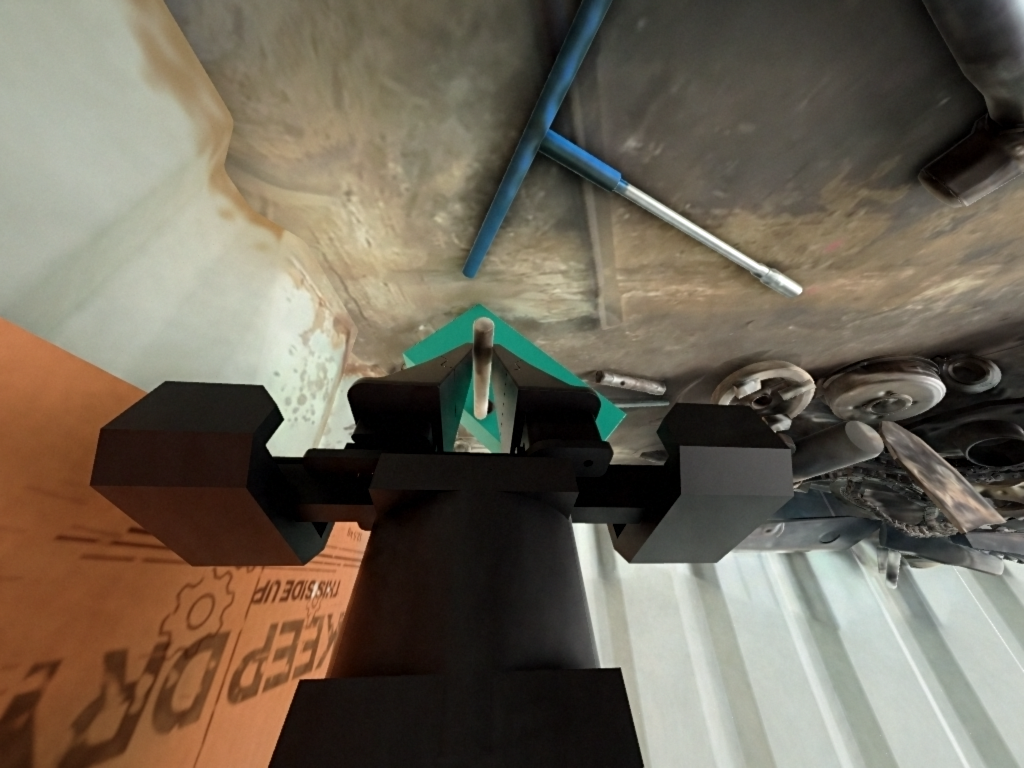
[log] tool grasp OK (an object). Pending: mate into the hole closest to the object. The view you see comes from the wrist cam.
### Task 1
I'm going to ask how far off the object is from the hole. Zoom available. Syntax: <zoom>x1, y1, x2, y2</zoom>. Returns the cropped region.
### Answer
<zoom>430, 360, 530, 460</zoom>
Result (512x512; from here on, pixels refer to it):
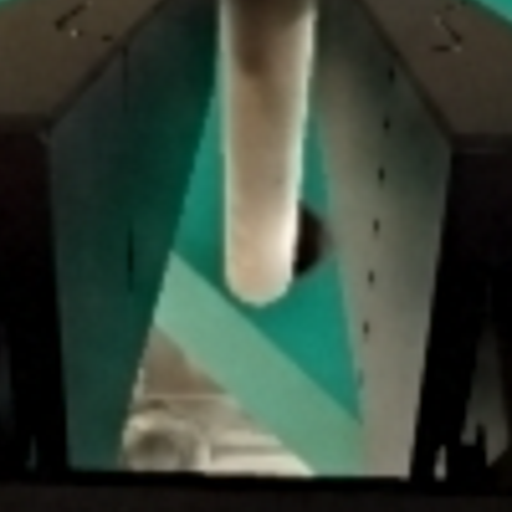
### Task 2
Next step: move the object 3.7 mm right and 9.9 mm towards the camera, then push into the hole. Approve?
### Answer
Not yet. That move goes the wrong way. Swing the object's tail end 5.2 degrees away from the camera, pivoting on its leading end. Shift the object 3.7 mm right and 9.9 mm away from the camera. Then slide it straight in.
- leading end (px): (258, 277)
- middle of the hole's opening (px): (284, 239)
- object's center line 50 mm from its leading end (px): (263, 133)
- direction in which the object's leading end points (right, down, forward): [-0.10, 0.46, 0.88]
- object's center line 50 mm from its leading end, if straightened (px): (265, 103)
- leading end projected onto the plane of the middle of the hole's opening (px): (258, 293)
